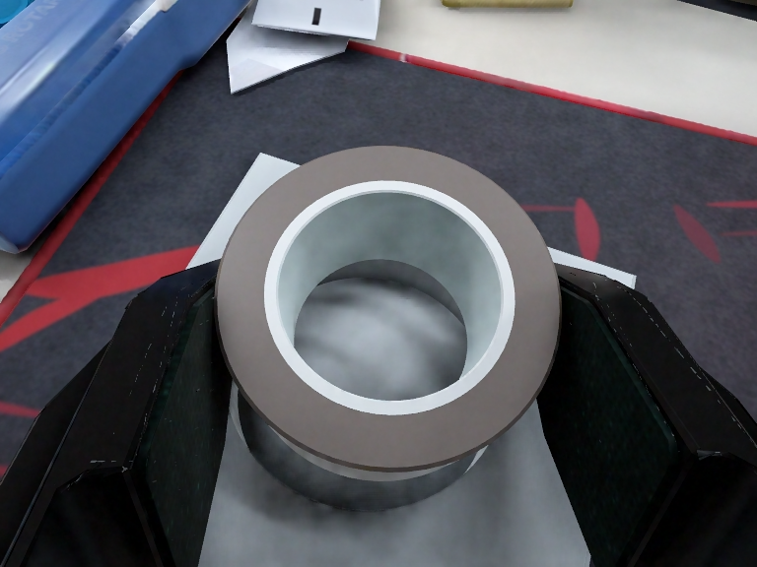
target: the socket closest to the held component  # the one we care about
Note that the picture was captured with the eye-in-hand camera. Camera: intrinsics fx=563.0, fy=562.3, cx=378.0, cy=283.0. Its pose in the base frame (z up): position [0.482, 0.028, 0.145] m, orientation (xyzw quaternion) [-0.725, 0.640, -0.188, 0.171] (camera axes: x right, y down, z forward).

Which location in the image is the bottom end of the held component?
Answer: (381, 338)
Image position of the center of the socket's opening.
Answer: (367, 360)
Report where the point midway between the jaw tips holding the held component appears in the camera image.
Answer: (379, 267)
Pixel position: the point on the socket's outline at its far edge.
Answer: (382, 244)
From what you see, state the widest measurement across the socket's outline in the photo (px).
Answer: 282 px
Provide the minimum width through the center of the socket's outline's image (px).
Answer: 265 px
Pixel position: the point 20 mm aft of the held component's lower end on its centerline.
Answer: (388, 299)
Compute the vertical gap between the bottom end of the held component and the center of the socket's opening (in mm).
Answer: 8.4 mm
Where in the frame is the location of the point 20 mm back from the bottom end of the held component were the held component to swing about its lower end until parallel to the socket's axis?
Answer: (389, 284)
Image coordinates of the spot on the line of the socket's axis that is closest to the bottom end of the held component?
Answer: (369, 343)
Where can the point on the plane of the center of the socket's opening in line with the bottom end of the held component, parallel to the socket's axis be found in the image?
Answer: (378, 355)
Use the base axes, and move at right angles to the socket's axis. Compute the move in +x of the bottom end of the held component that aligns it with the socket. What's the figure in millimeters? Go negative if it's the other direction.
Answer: -1.4
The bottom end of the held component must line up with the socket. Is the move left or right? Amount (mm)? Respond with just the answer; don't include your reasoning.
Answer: left, 2.0 mm
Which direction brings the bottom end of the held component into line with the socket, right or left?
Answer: left
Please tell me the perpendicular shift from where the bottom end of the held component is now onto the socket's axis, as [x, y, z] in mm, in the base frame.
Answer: [-1.4, 2.0, 0.0]
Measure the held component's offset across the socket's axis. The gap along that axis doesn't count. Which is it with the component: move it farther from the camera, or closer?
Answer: Move it closer to the camera, 1.4 mm.
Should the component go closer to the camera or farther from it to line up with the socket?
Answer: Closer
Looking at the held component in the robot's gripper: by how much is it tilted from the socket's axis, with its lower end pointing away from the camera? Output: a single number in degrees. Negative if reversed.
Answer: 7
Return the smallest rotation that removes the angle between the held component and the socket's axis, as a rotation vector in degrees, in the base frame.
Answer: [-1, 7, 0]
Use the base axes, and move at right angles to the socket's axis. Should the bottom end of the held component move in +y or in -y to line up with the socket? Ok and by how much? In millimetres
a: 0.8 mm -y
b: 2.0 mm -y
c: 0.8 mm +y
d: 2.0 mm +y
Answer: d
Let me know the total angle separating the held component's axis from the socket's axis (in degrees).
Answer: 7 degrees
